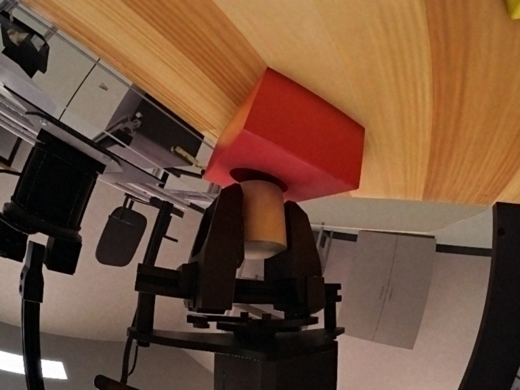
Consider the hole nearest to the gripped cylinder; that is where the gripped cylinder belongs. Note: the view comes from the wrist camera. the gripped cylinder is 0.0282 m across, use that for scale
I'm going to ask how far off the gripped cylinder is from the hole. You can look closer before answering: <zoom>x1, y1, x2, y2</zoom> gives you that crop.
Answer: <zoom>180, 140, 300, 260</zoom>
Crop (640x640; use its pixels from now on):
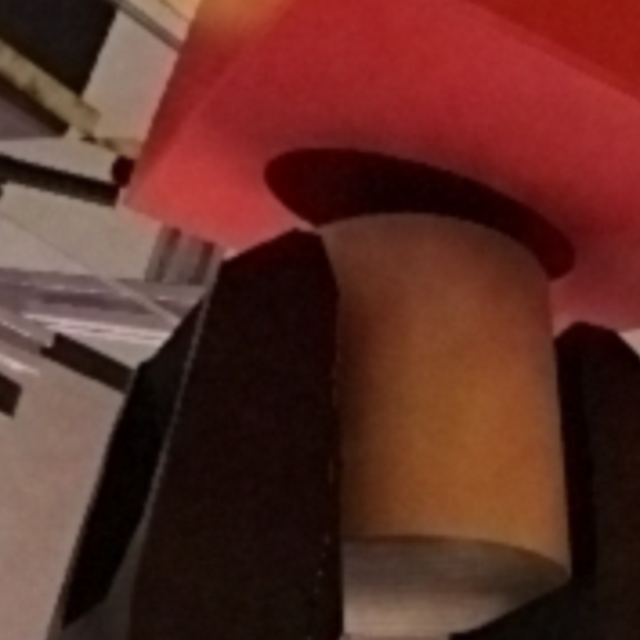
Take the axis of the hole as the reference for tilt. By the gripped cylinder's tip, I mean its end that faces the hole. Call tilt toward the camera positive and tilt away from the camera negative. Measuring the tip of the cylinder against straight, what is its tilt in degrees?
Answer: -18°
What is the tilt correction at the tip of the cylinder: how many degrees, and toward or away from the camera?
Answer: 18° toward the camera
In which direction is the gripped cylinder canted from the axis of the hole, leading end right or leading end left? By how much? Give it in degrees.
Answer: 15° left
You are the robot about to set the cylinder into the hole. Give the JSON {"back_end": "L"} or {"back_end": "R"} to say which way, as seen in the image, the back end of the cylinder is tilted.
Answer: {"back_end": "R"}
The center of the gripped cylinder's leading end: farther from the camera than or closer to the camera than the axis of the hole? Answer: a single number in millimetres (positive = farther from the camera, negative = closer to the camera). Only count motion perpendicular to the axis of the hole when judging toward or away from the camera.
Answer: 2.1
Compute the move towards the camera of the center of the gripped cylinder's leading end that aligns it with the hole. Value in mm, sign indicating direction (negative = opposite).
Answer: 2.1
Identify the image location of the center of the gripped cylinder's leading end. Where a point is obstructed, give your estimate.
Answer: [401, 294]
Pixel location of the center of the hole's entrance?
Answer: [418, 222]
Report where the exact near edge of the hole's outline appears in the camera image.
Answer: [434, 166]
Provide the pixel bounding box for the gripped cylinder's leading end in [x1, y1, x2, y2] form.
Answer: [253, 209, 548, 364]
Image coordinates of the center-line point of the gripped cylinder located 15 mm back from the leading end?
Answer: [402, 438]
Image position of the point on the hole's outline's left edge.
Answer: [264, 175]
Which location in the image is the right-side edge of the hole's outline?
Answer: [572, 269]
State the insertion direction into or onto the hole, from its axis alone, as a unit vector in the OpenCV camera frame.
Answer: [0.27, -0.93, 0.26]
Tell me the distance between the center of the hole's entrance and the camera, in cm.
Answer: 11.7 cm
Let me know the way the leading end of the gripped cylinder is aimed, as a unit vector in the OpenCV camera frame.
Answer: [-0.02, -0.85, 0.52]
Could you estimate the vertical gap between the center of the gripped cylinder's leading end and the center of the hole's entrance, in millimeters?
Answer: 6.7
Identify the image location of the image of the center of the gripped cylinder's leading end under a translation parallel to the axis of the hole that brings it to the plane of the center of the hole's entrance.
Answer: [420, 230]
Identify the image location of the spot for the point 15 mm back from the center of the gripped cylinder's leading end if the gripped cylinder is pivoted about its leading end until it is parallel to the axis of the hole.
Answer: [356, 444]
